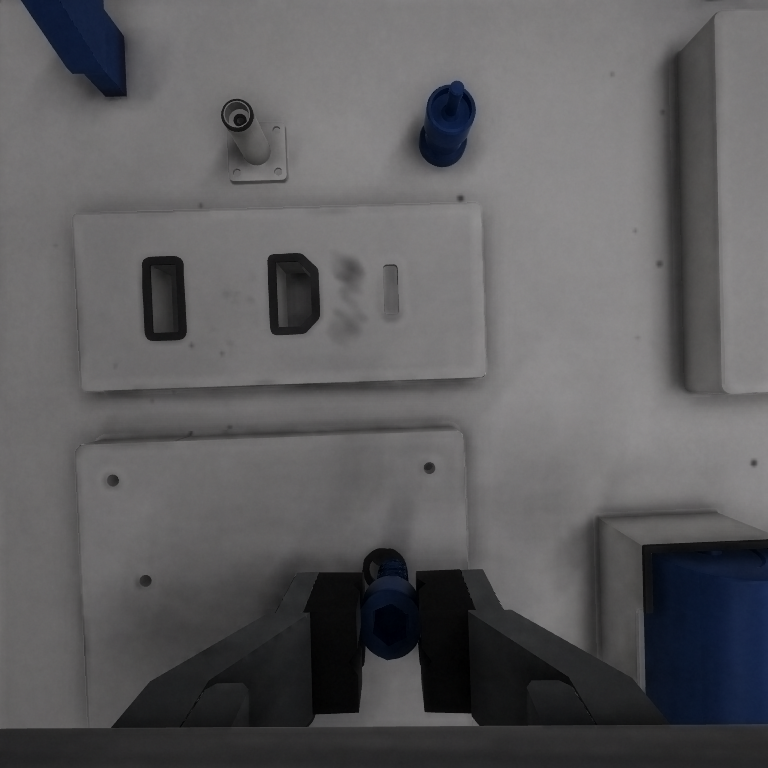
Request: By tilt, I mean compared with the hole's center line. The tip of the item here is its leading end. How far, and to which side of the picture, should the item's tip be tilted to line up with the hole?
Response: 3° to the left
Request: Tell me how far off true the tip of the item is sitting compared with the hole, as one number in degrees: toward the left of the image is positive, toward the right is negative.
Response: -3°
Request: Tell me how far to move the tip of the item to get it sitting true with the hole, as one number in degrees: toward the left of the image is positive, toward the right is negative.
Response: 3°
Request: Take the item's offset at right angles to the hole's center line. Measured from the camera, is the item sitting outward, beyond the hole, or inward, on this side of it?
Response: Inward
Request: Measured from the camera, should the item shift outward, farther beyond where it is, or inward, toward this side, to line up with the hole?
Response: Outward
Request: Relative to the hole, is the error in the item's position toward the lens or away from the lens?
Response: Toward the lens
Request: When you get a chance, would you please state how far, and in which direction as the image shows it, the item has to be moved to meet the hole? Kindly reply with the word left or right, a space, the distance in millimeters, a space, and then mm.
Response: left 2.2 mm
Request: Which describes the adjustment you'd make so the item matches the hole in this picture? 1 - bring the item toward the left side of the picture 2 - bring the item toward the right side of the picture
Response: 1
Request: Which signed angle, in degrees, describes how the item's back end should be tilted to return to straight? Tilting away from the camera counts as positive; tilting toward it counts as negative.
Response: +11°
